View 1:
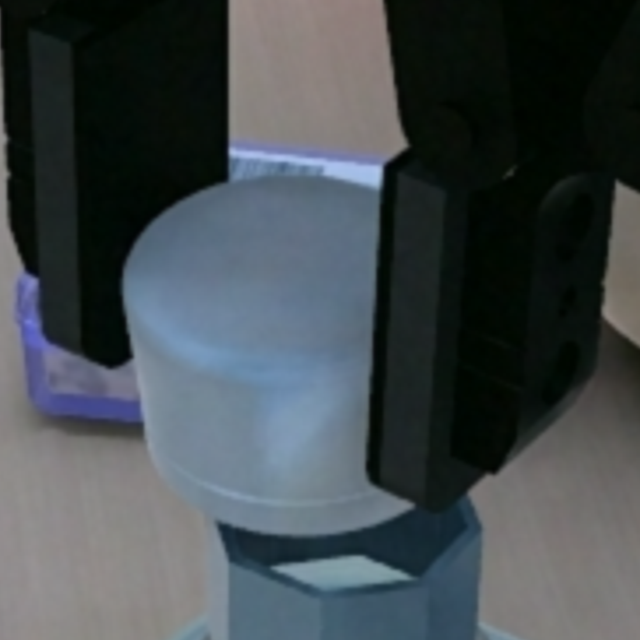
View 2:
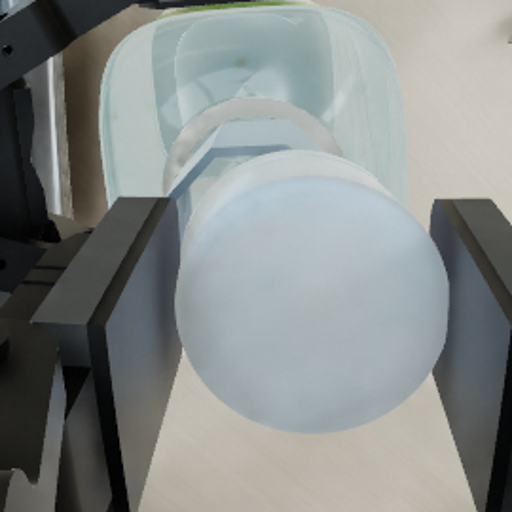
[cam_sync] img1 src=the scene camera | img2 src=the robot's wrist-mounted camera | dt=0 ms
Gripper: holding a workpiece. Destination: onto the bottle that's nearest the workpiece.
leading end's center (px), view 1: [308, 427]
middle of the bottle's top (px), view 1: [346, 512]
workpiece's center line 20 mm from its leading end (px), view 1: [300, 270]
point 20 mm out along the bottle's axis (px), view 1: [352, 348]
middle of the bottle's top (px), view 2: [253, 233]
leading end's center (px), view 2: [298, 266]
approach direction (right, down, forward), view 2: [-0.03, -0.25, 0.97]
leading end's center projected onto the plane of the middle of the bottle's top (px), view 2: [299, 249]
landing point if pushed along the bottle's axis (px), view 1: [306, 476]
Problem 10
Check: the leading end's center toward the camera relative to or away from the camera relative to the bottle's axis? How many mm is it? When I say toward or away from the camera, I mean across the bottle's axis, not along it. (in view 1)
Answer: away, 6 mm
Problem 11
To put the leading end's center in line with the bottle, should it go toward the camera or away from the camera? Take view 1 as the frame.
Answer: toward
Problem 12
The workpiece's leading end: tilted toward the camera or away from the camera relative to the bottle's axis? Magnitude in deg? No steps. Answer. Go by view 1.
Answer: away, 4°
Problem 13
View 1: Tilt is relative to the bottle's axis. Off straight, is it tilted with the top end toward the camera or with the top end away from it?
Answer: Top toward
